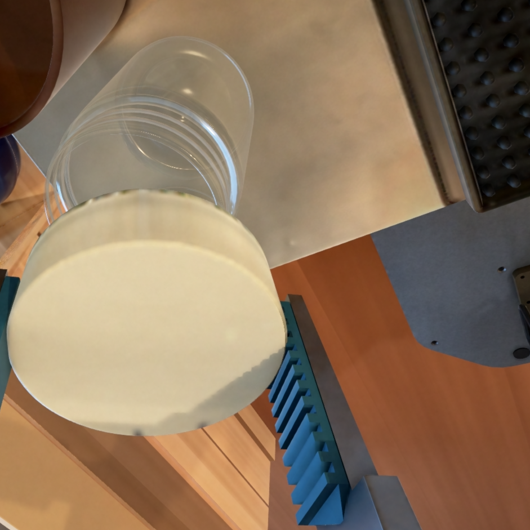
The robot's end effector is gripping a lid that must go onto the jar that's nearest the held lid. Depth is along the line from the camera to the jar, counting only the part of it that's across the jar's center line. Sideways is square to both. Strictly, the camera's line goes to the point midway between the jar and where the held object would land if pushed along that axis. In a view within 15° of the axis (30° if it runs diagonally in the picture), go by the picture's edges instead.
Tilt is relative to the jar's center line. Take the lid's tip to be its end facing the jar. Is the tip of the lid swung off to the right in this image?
No.
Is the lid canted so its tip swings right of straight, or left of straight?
Left
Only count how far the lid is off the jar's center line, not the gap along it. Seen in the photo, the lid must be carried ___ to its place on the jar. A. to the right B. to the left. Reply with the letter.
B
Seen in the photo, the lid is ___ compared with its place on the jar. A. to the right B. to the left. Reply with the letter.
A
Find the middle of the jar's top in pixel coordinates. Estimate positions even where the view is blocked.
(132, 219)
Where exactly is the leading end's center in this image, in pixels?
(148, 297)
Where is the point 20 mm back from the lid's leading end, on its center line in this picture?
(148, 356)
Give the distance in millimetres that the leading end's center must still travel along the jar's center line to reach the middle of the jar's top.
30 mm
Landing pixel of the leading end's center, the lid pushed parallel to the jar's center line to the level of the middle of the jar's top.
(171, 232)
